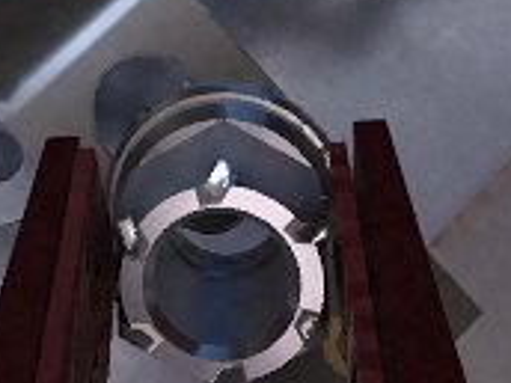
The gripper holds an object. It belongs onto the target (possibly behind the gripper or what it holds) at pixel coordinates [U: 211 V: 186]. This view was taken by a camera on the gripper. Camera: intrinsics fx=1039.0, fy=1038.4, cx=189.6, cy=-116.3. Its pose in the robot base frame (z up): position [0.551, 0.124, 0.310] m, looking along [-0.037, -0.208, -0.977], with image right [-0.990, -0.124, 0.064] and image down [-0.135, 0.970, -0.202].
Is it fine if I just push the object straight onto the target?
No. Swing the object's tail end 6.6° right and 15.9° toward the top of the picture, pivoting on its leading end. Then push it straight on.

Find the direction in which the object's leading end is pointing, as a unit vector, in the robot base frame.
[-0.08, -0.29, -0.96]

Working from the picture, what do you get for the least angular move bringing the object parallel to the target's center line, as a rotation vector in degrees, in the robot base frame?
[17, -5, 0]
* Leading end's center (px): (225, 198)
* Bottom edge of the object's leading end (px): (227, 315)
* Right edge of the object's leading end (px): (346, 203)
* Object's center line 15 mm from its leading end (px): (223, 246)
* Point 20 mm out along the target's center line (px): (224, 199)
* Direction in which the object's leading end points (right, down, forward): [0.05, -0.07, 1.00]
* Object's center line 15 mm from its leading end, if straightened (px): (238, 210)
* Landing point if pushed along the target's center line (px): (212, 185)
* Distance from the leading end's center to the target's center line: 0.0 cm
